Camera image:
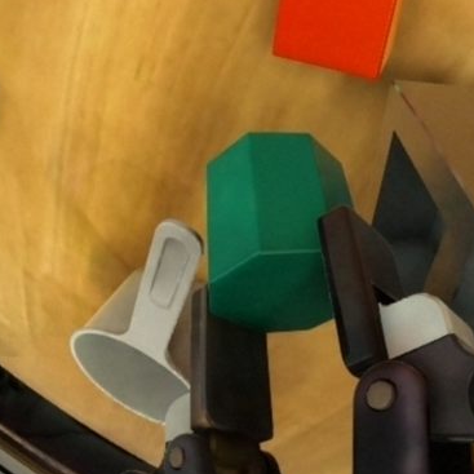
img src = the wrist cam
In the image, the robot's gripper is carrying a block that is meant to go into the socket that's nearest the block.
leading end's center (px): (349, 232)
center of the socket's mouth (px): (398, 234)
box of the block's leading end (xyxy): [330, 158, 375, 311]
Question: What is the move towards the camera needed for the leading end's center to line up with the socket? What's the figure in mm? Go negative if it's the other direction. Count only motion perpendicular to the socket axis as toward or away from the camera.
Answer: 2.0
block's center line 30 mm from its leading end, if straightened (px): (235, 233)
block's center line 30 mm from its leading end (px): (235, 235)
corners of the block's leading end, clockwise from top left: (342, 158), (375, 272), (356, 311), (330, 202)
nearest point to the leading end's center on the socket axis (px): (351, 234)
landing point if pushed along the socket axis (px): (396, 232)
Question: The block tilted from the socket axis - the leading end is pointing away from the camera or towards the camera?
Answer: away
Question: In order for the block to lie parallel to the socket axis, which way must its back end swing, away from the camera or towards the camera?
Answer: away
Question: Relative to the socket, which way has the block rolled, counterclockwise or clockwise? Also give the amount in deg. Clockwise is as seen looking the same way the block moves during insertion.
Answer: clockwise, 11°
